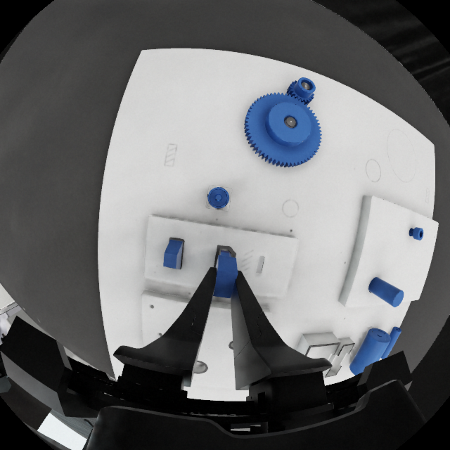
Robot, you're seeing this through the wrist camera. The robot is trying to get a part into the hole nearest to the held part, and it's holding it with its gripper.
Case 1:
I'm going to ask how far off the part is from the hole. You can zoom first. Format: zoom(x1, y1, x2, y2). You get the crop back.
zoom(190, 210, 290, 310)
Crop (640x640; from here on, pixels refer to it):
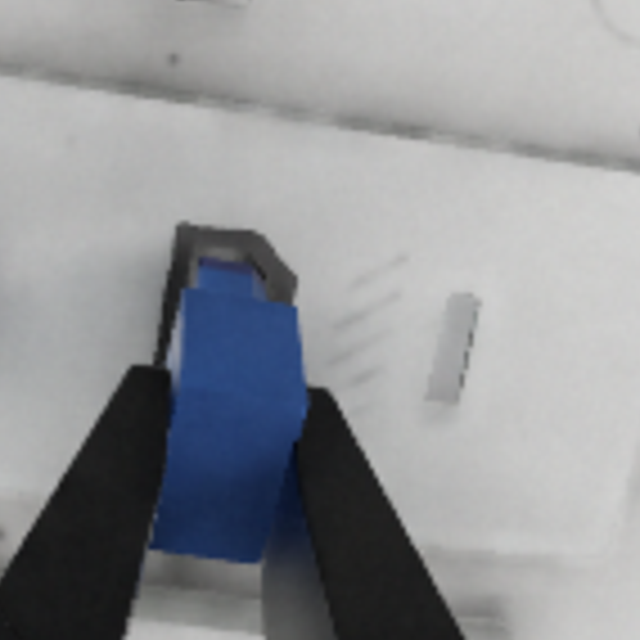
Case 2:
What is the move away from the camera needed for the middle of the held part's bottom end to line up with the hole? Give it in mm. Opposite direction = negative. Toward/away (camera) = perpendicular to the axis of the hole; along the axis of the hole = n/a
1.6
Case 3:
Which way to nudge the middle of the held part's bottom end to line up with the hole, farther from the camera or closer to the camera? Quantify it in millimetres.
1.6 mm farther
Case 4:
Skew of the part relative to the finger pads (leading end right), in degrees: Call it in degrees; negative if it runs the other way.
0
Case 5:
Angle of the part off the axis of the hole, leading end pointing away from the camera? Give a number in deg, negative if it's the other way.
-17
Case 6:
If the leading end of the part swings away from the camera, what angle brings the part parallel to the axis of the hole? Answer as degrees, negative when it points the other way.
17
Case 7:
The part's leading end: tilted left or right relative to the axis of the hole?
right
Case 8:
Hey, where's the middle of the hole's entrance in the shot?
[224, 326]
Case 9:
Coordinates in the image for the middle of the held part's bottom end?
[219, 323]
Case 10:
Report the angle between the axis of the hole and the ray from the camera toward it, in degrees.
18
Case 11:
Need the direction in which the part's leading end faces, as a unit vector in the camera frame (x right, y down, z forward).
[-0.01, -0.40, 0.92]
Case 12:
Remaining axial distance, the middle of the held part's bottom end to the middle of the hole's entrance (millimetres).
3.6 mm
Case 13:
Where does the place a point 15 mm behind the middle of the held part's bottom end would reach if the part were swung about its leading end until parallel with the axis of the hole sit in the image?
[222, 368]
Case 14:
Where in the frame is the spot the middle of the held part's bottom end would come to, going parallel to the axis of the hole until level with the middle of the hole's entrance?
[218, 314]
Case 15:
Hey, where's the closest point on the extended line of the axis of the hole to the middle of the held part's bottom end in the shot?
[225, 336]
